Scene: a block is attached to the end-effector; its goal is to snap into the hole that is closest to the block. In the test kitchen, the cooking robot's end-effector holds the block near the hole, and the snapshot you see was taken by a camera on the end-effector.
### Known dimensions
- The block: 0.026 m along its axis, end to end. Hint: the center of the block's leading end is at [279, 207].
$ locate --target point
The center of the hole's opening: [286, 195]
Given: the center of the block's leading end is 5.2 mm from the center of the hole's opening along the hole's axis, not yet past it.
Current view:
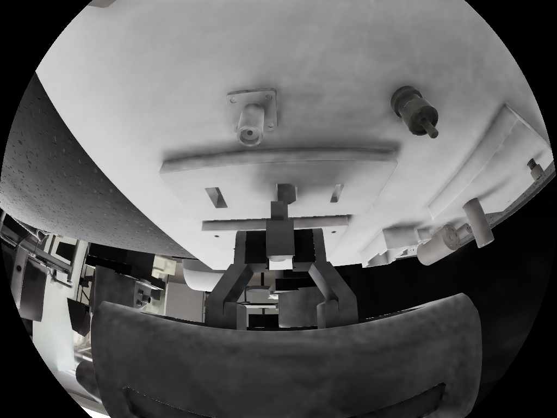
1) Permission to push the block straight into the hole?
No. Swing the block's tail end 11.8 degrees closer to the camera, pivoting on its leading end. Shift the block 4 mm right and 3 mm closer to the camera. Then push it straight in.
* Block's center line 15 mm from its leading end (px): [279, 235]
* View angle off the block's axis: 70.1 degrees
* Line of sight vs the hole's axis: 54.8 degrees
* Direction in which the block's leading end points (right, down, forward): [-0.02, -0.94, 0.33]
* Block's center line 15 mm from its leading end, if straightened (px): [280, 233]
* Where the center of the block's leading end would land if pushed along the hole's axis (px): [278, 198]
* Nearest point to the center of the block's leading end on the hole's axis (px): [287, 203]
